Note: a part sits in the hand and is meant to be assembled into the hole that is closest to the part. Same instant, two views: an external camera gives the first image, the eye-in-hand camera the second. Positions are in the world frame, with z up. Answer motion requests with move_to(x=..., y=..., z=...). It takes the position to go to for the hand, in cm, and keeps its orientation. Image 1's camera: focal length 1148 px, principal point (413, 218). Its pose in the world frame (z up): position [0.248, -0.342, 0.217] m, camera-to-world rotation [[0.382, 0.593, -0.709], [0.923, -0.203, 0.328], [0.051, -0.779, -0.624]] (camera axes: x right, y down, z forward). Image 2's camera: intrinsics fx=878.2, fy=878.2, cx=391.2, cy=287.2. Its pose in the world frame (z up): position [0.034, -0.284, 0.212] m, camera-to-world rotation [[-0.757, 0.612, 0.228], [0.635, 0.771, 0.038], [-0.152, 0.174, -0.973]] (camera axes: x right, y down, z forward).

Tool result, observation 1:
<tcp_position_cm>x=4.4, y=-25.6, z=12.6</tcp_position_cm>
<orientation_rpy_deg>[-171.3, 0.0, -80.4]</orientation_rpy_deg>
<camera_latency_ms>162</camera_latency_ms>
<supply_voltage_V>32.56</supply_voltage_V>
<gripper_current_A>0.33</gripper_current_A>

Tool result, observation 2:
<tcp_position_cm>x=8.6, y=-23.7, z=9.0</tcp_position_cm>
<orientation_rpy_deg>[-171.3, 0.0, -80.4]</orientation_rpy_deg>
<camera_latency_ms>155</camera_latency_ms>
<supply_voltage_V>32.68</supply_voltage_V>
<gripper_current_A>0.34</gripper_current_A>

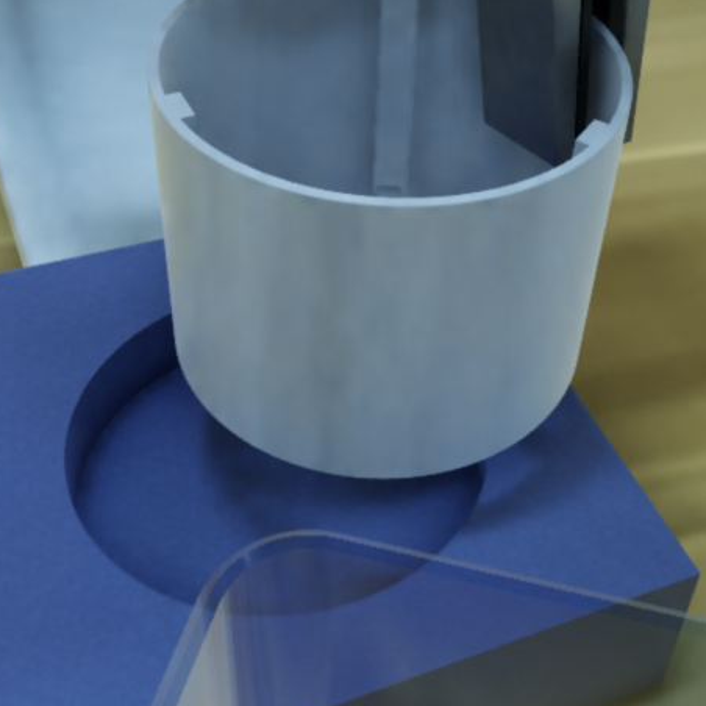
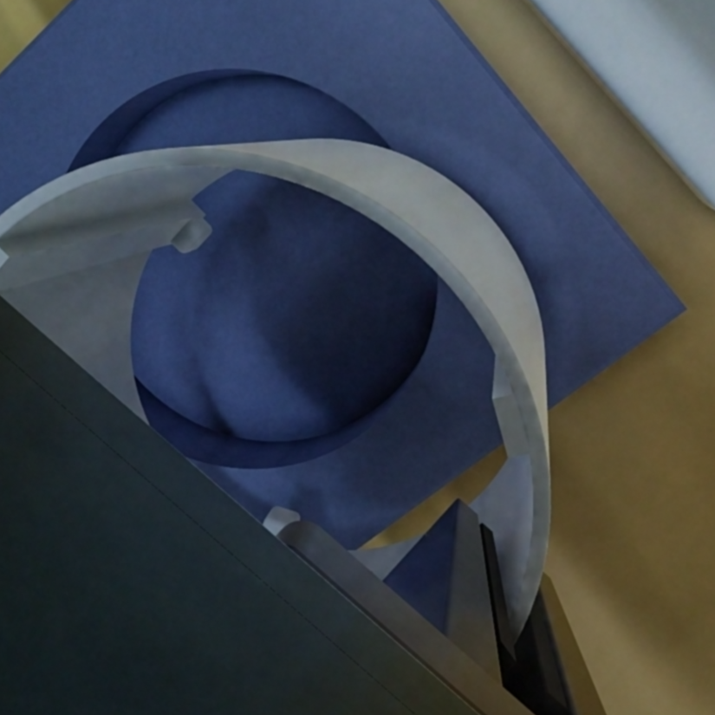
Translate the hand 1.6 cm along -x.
move_to(x=7.0, y=-23.7, z=9.0)
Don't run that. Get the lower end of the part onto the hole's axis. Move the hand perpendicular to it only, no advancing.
move_to(x=9.5, y=-26.1, z=9.0)
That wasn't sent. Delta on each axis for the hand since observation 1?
x=4.2, y=1.9, z=-3.6
